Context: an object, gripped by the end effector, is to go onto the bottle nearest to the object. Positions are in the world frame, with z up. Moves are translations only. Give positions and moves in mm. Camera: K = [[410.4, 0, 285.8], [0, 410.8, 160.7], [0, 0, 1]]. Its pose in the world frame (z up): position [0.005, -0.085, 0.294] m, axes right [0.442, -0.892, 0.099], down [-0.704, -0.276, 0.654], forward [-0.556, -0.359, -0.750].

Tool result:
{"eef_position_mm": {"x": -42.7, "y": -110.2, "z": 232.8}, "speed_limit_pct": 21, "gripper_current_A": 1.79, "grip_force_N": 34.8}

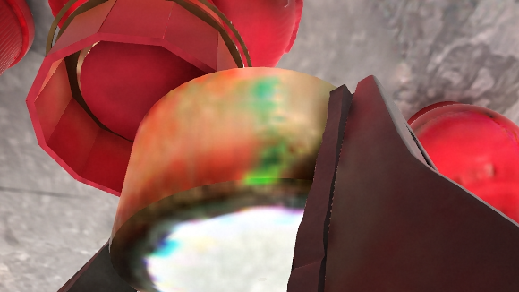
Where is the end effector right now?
{"x": -42.7, "y": -110.2, "z": 232.8}
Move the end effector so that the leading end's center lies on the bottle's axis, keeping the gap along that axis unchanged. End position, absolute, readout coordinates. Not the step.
{"x": -49.2, "y": -88.1, "z": 232.8}
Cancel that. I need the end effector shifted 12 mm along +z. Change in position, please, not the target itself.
{"x": 0.0, "y": 0.0, "z": 12.0}
